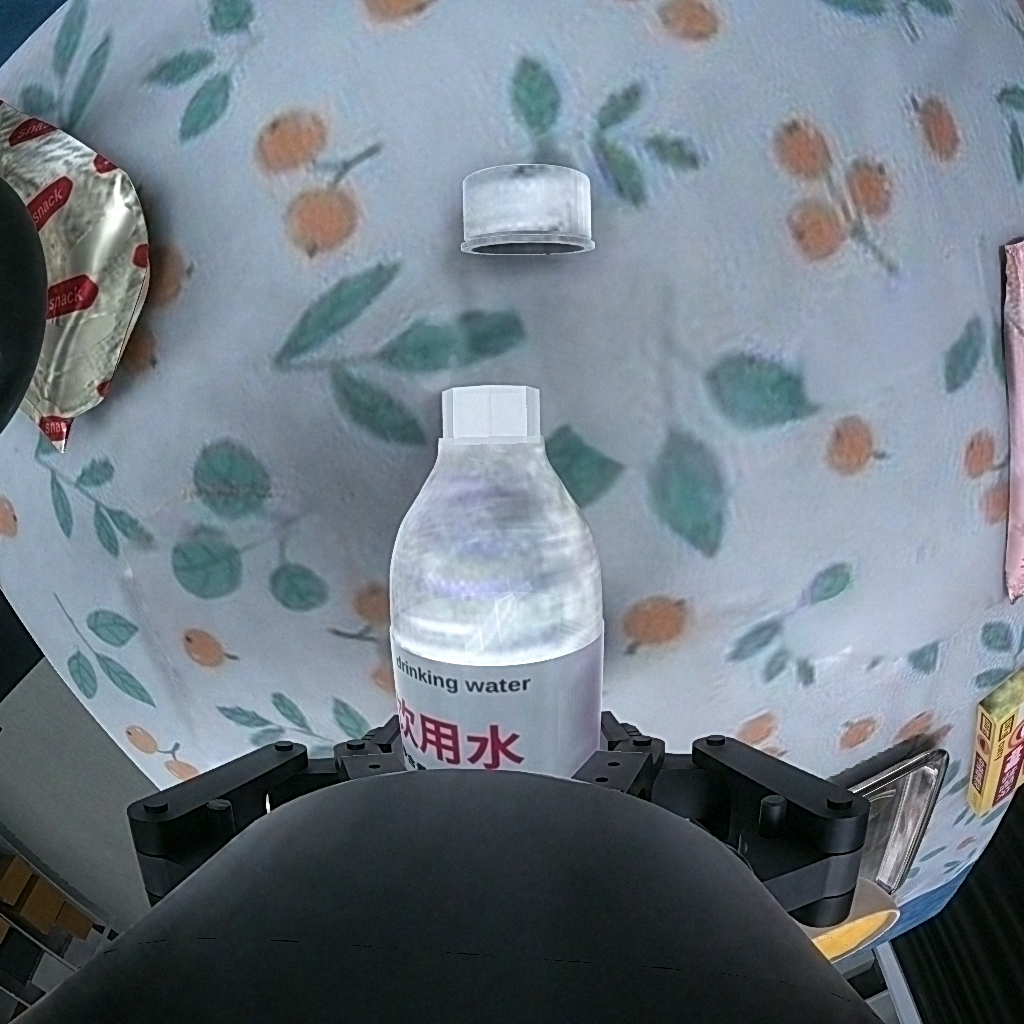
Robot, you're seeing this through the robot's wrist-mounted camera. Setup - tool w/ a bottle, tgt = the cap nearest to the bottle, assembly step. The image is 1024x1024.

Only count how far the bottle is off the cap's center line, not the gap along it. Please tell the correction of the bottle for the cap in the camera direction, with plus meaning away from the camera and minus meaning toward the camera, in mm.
-9 mm
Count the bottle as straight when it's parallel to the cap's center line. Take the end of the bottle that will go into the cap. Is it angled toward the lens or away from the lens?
Away from the lens
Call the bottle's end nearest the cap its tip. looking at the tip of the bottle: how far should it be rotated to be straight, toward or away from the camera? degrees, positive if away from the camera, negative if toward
-14°
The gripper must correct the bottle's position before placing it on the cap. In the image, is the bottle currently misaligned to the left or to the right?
To the left
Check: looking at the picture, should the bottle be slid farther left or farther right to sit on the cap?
Farther right
